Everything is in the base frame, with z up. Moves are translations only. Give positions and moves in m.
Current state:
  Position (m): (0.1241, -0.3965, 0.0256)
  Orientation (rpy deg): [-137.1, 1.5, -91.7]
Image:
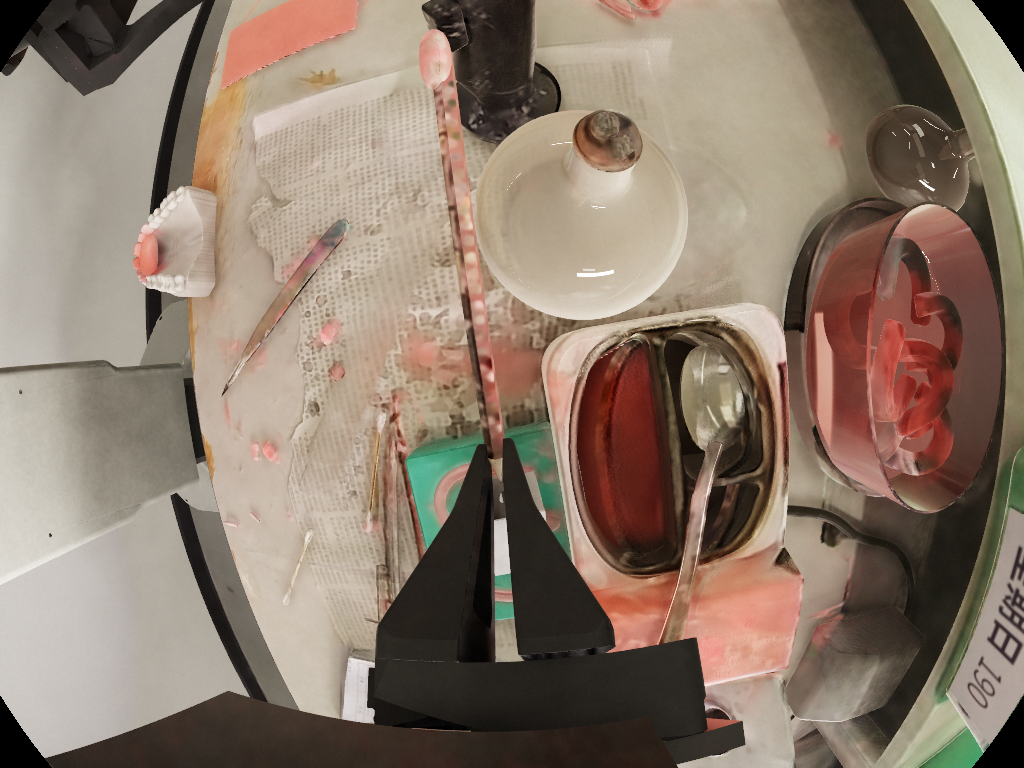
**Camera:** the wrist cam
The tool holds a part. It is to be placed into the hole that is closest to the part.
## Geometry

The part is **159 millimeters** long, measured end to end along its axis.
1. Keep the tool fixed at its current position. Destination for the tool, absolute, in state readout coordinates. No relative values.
(0.1241, -0.3965, 0.0256)
